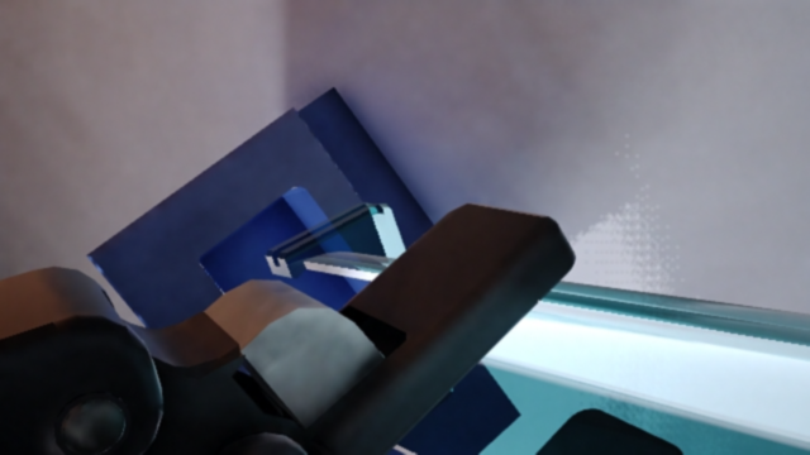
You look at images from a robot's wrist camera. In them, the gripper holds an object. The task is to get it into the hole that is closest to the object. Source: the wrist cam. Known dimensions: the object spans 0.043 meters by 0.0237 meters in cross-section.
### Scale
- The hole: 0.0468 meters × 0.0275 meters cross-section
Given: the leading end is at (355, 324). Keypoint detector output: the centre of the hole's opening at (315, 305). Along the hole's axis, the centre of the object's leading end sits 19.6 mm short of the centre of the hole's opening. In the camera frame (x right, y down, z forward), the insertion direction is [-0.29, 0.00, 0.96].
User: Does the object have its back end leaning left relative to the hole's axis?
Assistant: no

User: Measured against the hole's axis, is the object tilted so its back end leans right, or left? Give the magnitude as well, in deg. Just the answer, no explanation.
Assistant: right, 18.9°

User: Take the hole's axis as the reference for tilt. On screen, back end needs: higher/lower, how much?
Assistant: Higher, 2.6°

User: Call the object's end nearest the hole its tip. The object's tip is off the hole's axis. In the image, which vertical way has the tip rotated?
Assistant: Up

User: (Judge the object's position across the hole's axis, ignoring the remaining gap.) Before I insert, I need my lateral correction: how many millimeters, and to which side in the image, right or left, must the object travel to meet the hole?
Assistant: 4.4 mm, left

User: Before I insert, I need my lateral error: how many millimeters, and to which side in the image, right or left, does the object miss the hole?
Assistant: 4.4 mm, right

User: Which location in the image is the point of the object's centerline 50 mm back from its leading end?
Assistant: (542, 375)

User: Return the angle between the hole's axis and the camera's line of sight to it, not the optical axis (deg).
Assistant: 11.6°

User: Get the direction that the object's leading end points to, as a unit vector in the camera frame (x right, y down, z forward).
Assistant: [-0.58, -0.04, 0.81]

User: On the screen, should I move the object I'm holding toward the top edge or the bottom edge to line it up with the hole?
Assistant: top

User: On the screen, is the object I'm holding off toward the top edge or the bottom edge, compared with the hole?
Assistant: bottom

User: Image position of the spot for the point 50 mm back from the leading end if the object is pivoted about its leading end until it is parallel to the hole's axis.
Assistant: (441, 369)

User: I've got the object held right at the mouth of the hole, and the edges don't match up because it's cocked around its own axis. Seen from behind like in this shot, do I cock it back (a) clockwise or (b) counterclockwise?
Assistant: b

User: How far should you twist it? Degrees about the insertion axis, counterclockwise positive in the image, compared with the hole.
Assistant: +12.9

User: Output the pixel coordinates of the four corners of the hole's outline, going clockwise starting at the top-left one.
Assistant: (196, 259), (300, 181), (424, 346), (330, 427)

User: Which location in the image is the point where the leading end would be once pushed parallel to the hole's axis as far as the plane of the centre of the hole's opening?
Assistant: (335, 313)
